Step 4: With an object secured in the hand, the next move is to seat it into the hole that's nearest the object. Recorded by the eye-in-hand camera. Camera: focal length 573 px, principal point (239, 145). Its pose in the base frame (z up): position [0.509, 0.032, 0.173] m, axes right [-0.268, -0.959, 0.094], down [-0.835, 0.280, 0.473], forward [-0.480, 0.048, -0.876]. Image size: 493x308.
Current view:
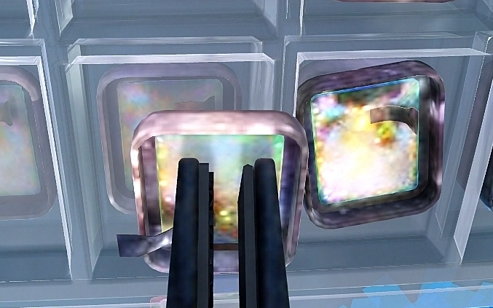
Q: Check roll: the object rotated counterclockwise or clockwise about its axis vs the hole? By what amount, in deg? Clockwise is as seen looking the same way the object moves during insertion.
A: 0 degrees
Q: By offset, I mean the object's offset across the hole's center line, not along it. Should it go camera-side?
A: No.
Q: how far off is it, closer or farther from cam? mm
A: closer, 2.5 mm
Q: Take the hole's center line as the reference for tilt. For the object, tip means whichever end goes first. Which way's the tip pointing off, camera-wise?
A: Toward the camera.
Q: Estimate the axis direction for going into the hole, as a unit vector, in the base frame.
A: [0.00, 0.00, -1.00]
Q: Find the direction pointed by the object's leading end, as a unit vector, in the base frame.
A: [0.12, -0.09, -0.99]
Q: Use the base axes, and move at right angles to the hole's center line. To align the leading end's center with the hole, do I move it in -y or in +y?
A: +y
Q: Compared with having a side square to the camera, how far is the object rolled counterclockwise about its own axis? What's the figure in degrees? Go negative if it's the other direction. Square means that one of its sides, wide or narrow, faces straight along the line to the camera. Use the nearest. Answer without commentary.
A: -1
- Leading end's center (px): (219, 183)
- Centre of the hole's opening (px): (174, 181)
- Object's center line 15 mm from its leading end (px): (220, 226)
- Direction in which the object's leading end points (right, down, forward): [-0.04, -0.60, 0.80]
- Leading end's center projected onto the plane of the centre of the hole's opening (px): (217, 170)
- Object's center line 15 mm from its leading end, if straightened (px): (223, 219)
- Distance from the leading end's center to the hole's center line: 11.5 mm
